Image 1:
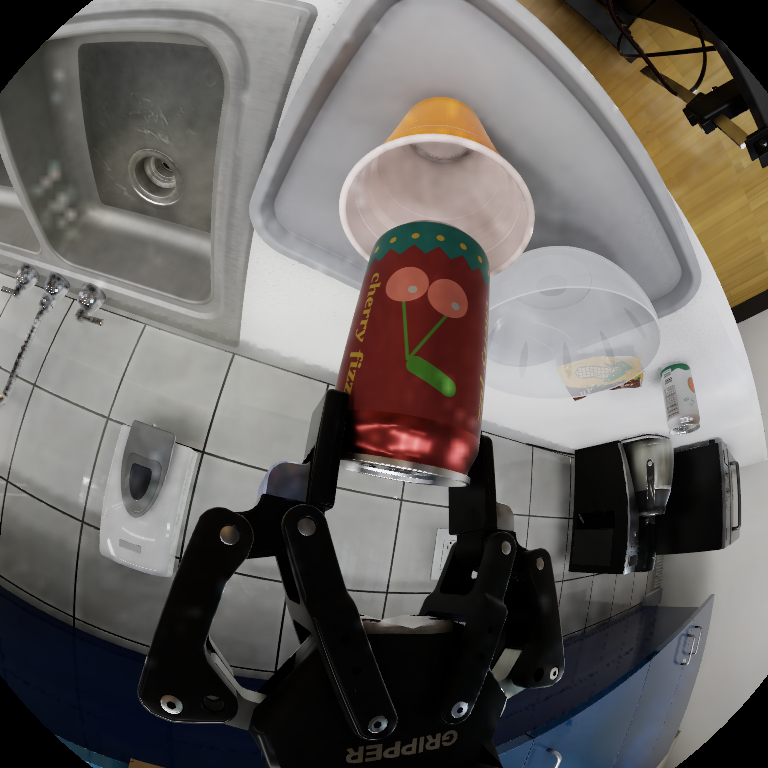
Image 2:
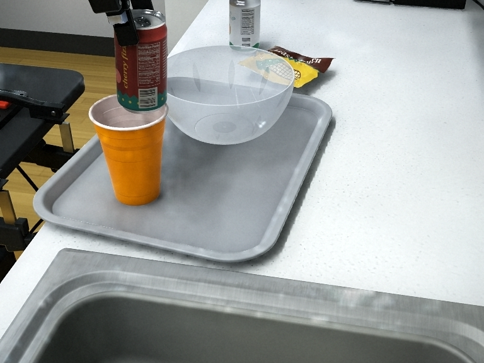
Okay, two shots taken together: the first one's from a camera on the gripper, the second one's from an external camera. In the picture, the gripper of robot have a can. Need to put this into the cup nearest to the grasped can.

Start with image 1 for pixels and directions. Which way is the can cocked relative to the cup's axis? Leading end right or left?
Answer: Right

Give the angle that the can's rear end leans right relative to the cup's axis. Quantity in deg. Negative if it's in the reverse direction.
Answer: -2

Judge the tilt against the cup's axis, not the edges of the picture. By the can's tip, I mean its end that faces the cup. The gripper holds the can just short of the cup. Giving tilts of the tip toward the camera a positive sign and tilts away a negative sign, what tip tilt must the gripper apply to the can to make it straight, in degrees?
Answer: -3°

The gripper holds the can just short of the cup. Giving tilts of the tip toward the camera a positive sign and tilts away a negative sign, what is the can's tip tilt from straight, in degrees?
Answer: +3°

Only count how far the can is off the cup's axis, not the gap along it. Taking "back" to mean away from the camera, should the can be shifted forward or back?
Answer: forward

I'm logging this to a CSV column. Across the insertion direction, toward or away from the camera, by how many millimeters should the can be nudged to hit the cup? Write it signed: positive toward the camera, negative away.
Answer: 16.1
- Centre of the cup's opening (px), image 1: (435, 224)
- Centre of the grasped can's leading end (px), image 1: (431, 254)
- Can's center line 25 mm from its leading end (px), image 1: (425, 293)
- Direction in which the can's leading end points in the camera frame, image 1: [0.18, -0.92, 0.34]
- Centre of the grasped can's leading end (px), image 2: (142, 104)
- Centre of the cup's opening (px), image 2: (128, 109)
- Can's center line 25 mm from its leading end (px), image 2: (142, 85)
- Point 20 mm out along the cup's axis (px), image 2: (127, 93)
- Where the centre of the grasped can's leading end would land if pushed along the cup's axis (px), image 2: (142, 107)
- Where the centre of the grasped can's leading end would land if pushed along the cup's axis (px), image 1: (432, 248)

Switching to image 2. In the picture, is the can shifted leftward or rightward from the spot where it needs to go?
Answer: It's shifted rightward.

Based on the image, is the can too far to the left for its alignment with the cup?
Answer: No
